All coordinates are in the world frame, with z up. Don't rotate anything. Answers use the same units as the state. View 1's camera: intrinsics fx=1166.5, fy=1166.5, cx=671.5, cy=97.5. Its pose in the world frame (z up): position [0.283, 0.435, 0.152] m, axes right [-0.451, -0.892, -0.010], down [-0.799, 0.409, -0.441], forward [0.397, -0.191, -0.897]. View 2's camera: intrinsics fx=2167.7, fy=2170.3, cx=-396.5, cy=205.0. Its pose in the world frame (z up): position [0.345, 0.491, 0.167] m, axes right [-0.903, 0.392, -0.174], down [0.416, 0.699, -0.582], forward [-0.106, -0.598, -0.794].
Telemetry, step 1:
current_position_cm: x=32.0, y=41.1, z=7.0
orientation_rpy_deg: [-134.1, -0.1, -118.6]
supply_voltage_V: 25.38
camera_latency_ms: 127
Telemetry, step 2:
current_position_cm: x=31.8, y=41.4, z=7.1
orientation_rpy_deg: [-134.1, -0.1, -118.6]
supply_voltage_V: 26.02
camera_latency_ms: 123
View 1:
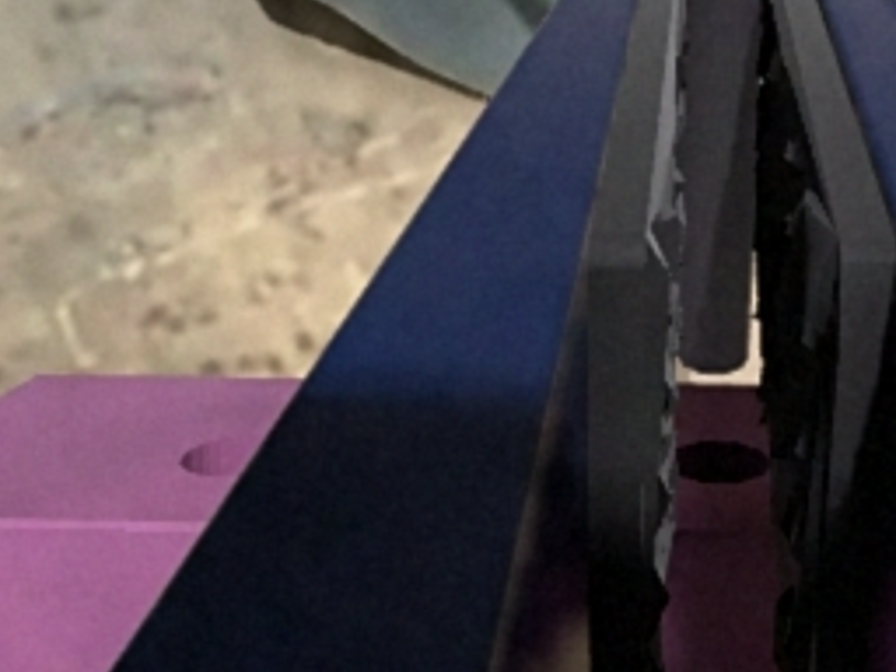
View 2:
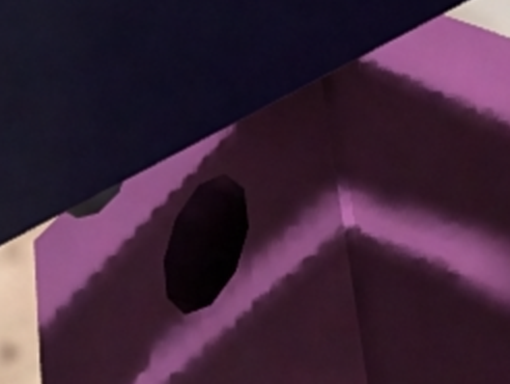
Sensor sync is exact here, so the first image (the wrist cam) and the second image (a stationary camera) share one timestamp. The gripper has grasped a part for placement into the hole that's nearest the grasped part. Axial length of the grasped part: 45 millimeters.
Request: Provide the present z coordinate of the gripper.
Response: 7.1 cm
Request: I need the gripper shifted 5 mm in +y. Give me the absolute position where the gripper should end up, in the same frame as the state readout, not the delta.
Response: x=31.8, y=41.9, z=7.1
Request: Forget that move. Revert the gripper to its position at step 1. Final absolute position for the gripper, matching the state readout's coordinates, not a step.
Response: x=32.0, y=41.1, z=7.0
